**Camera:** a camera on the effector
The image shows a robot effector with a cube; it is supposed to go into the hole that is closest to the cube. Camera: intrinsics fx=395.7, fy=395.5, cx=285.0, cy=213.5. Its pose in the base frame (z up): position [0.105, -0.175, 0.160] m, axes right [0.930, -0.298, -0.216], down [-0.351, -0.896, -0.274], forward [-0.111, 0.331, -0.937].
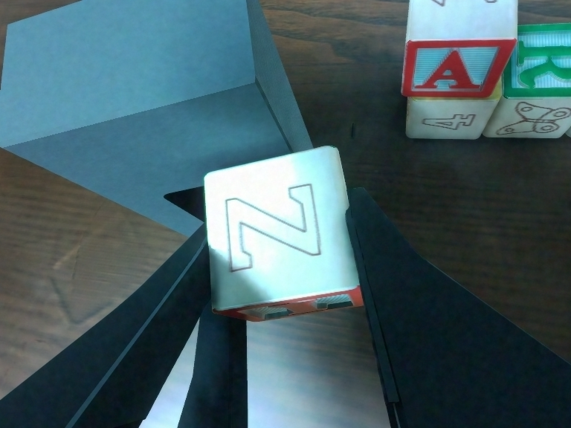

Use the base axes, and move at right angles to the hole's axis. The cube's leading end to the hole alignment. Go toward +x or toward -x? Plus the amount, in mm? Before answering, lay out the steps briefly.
Move to the right ≈ -13.0 mm, along [0.95, -0.17, -0.25]
Move further from the camera ≈ 18.9 mm, along [-0.24, 0.04, -0.97]
x: -13.0 × 0.95 + 18.9 × -0.24 = -16.9 mm
So: -x, 16.9 mm
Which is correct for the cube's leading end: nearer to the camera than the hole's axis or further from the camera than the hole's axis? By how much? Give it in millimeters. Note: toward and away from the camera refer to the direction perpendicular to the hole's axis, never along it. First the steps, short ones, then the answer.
Leading end at [282, 185], hole at [235, 201]
Gap along the axis ≈ 4.1 mm
Pushed straight in, it lands at [280, 170]
Its miss has a component of 26.4 px nearer to the camera
Scale that way ≈ 1.4 px/mm
Offset = 26.4 / 1.4 = 18.9 mm
So: Nearer, 18.9 mm
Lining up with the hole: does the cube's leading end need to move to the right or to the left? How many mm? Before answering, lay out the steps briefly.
Leading end at [282, 185], hole at [235, 201]
Gap along the axis ≈ 4.1 mm
Pushed straight in, it lands at [280, 170]
Its miss has a component of 48.0 px to the right
Scale that way ≈ 3.7 px/mm
Offset = 48.0 / 3.7 = 13.0 mm
So: Left, 13.0 mm
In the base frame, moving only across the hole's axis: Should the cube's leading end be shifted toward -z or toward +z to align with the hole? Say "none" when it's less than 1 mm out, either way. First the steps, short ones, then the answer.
Move to the right ≈ -13.0 mm, along [0.95, -0.17, -0.25]
Move further from the camera ≈ 18.9 mm, along [-0.24, 0.04, -0.97]
z: -13.0 × -0.25 + 18.9 × -0.97 = -15.1 mm
So: -z
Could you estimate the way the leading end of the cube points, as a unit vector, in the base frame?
[0.17, 0.98, -0.05]
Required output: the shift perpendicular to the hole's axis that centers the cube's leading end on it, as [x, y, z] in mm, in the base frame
[-16.9, 3.1, -15.2]
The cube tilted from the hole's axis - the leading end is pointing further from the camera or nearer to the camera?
Further
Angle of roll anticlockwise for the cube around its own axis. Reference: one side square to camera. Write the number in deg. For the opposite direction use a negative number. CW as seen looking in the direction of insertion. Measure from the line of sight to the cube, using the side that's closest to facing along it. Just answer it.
10
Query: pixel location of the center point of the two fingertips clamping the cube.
[289, 223]
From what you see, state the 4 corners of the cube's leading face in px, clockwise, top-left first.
[199, 172], [336, 142], [347, 194], [243, 215]
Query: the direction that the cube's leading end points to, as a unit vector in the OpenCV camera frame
[-0.12, -0.93, 0.35]
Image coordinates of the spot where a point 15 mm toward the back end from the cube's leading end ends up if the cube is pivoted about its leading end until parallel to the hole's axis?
[290, 244]
